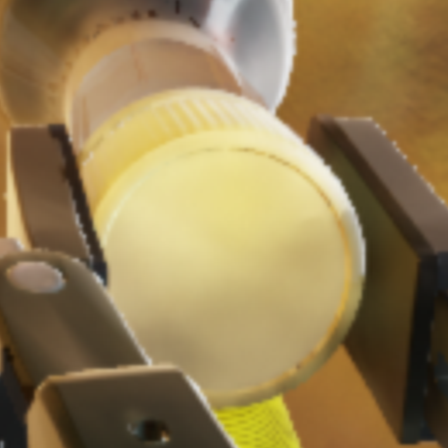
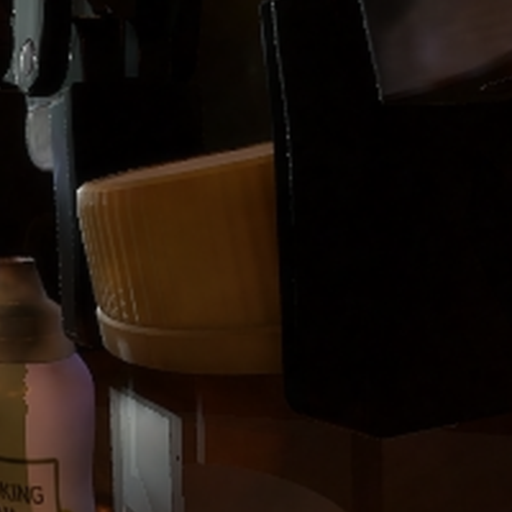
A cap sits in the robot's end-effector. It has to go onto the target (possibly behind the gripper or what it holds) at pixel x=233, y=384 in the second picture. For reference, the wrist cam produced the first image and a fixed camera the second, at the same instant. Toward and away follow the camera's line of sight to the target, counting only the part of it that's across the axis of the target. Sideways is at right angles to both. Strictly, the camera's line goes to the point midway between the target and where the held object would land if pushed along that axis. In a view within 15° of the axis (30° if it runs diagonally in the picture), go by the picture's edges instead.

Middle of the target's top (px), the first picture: (179, 175)
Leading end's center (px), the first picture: (189, 219)
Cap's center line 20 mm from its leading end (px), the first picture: (224, 275)
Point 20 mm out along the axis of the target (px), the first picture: (202, 246)
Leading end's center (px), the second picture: (247, 322)
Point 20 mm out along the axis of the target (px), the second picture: (227, 216)
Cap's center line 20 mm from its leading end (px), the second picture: (216, 158)
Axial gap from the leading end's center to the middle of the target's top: 7.0 mm
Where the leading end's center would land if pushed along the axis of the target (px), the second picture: (249, 379)
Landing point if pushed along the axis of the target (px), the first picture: (182, 196)
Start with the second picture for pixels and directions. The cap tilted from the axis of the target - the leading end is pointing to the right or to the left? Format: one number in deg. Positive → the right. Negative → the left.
7.8
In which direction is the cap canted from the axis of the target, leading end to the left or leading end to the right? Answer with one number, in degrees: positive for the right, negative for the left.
7.8
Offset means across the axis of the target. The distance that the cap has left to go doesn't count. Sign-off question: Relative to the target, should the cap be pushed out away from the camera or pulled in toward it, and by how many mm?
In toward the camera, 2.4 mm
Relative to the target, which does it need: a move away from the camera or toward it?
toward
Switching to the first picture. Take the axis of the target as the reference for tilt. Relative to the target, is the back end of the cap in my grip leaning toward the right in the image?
Yes
